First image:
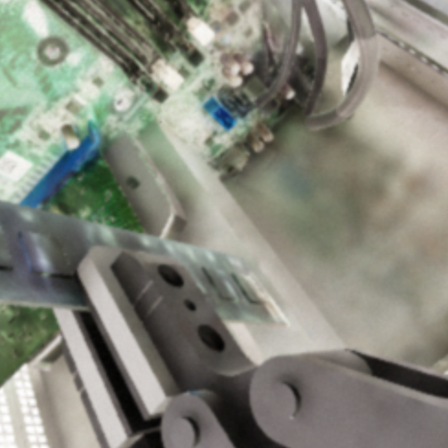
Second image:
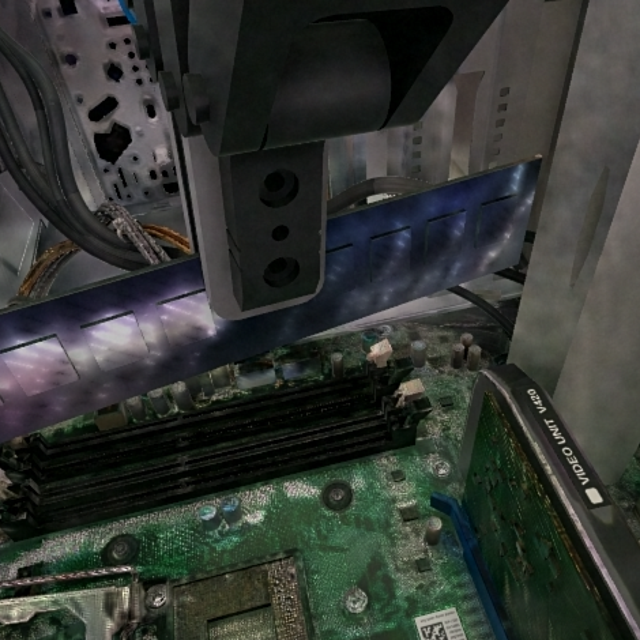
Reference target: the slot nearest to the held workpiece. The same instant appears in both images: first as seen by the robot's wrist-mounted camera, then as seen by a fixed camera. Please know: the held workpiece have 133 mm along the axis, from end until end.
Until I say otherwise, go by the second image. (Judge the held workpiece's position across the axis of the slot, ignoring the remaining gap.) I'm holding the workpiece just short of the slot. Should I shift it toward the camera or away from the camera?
I should shift it toward the camera.
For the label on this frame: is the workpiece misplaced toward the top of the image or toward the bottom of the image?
Top
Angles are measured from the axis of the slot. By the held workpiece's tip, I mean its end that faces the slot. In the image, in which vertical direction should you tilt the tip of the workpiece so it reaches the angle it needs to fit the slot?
Down
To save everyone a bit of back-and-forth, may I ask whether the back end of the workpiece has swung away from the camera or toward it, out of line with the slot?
Toward
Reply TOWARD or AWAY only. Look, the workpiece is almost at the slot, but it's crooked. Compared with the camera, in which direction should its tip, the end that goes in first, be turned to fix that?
TOWARD
